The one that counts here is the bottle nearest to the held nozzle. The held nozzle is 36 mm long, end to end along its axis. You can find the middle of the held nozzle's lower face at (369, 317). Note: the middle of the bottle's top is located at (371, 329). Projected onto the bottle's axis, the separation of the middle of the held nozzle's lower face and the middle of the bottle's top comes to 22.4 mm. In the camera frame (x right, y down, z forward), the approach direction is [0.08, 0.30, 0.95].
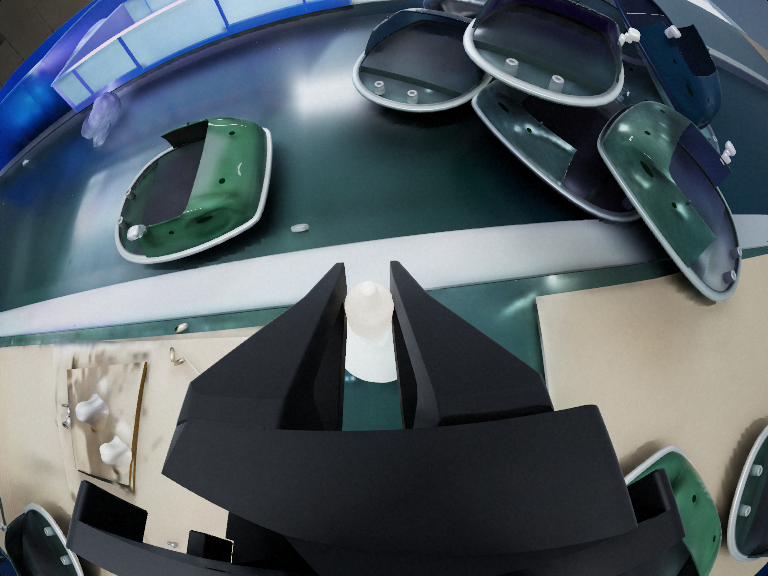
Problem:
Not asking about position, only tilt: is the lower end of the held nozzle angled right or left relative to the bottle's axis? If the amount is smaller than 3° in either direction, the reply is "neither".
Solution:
Left
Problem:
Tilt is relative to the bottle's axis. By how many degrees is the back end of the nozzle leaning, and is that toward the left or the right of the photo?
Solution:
5°, toward the right.
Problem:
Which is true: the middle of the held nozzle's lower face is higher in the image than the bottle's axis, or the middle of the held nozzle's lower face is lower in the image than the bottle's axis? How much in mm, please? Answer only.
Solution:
Higher, 0.9 mm
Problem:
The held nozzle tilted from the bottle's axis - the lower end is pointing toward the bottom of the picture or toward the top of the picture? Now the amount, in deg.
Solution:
Down, 1°
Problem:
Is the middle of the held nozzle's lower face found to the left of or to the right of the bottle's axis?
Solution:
Right
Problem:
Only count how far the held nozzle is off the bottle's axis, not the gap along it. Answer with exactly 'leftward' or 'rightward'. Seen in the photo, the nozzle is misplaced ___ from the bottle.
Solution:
rightward
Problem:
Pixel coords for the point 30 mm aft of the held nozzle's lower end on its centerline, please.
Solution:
(365, 292)
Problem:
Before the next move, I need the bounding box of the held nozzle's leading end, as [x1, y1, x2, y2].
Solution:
[347, 295, 392, 339]
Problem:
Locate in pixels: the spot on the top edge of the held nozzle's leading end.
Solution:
(370, 295)
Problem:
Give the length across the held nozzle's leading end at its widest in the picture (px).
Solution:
45 px
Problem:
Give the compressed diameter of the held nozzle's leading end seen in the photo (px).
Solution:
43 px
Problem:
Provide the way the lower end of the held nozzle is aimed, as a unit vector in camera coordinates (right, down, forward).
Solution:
[0.00, 0.32, 0.95]
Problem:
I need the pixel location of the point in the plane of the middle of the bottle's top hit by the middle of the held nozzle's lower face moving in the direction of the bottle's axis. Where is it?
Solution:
(376, 327)
